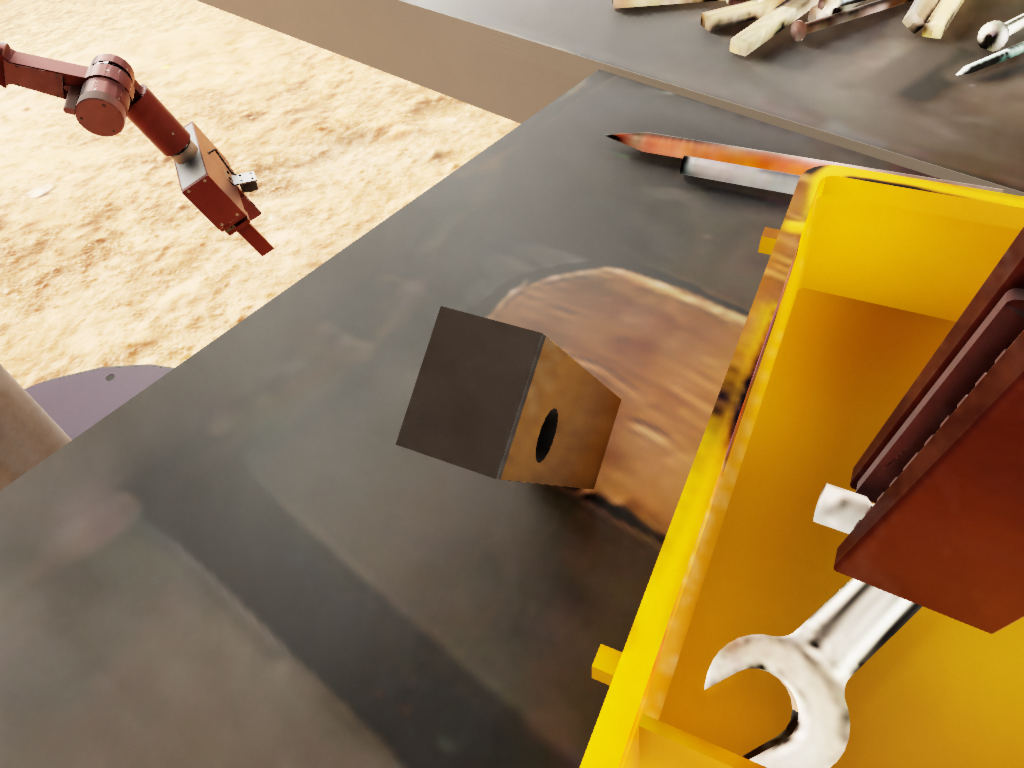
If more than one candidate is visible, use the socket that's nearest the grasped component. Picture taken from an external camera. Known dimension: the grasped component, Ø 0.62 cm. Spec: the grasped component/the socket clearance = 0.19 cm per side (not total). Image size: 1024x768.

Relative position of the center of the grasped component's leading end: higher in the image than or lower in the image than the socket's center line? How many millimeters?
3 mm higher
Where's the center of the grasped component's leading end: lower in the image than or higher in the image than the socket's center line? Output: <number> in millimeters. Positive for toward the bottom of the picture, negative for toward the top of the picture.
-3
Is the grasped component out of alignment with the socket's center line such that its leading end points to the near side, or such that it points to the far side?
near side
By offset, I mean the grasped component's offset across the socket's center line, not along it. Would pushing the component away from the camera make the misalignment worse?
No
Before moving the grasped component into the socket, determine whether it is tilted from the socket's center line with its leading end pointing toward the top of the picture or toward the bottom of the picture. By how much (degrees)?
2° up
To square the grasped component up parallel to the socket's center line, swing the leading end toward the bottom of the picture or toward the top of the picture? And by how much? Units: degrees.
2° down
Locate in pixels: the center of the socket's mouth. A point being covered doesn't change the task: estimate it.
(547, 435)
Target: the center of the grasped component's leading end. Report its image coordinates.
(818, 501)
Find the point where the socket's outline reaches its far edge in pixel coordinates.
(554, 437)
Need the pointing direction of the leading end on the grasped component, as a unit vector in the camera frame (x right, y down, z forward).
[-0.91, -0.31, 0.28]
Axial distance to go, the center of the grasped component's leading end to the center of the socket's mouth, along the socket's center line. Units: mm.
45 mm
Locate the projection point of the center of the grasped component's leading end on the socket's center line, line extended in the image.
(811, 518)
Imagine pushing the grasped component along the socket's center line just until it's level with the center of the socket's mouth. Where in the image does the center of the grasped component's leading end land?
(545, 418)
